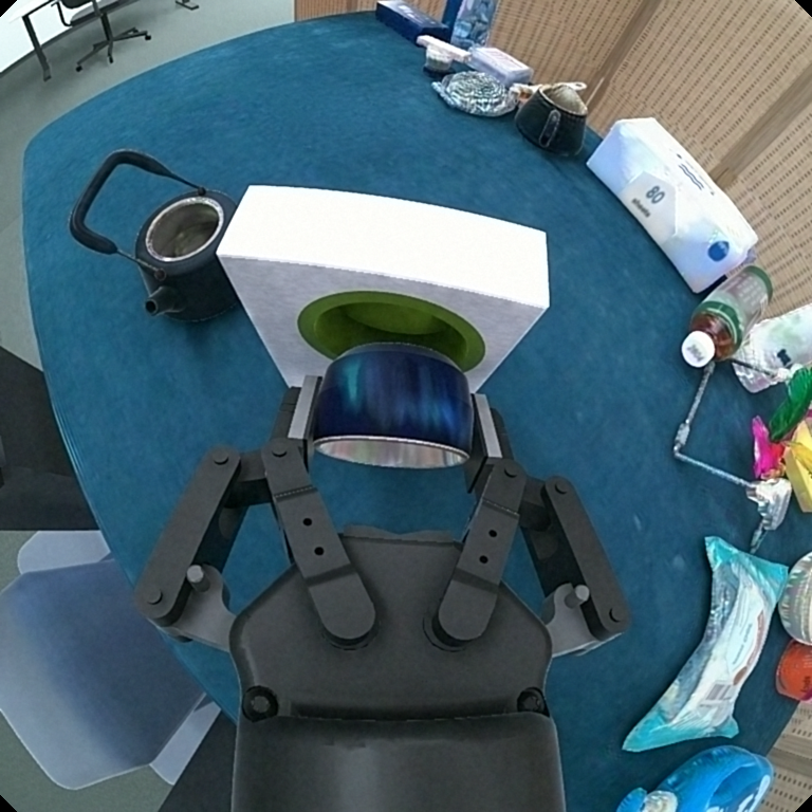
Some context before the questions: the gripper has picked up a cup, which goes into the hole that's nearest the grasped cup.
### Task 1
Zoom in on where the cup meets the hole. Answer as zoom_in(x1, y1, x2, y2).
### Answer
zoom_in(230, 240, 540, 550)
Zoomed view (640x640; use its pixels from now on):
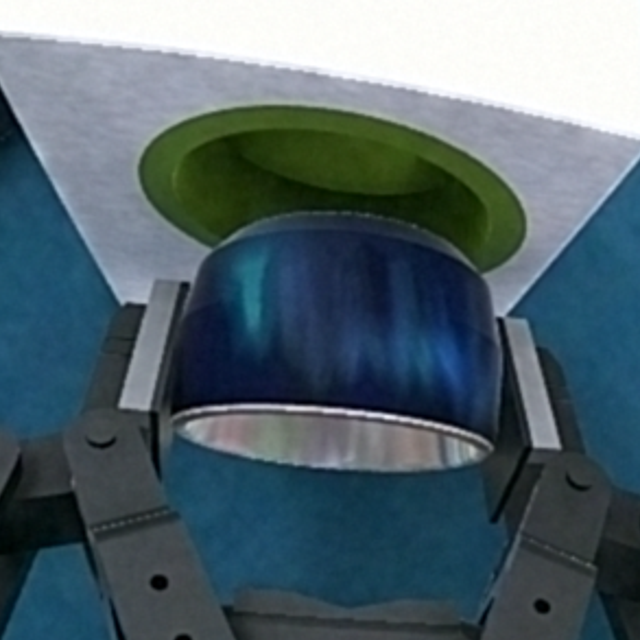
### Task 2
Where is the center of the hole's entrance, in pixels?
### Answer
[329, 215]
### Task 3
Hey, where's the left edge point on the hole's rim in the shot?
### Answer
[173, 190]
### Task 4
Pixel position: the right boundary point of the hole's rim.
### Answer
[486, 243]
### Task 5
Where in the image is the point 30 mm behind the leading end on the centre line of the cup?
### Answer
[333, 411]
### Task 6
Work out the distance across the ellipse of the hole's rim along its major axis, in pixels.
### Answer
322 px
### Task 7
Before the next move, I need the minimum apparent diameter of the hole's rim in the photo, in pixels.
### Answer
140 px
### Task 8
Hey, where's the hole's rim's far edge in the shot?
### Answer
[321, 271]
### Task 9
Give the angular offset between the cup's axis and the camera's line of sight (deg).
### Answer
68 degrees
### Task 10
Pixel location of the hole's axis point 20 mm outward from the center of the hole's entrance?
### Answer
[313, 308]
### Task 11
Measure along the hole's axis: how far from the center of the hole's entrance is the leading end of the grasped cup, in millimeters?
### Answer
8.8 mm
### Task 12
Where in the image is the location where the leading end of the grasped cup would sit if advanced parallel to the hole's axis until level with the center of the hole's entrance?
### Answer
[352, 225]
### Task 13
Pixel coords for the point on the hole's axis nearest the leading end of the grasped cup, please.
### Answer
[322, 254]
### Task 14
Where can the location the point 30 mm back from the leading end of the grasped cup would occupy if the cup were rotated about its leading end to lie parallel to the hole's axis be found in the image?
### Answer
[322, 410]
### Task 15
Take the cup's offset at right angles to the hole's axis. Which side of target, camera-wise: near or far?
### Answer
Far.
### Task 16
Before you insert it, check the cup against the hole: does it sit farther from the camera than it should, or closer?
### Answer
Farther
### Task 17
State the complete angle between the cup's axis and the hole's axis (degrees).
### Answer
4 degrees
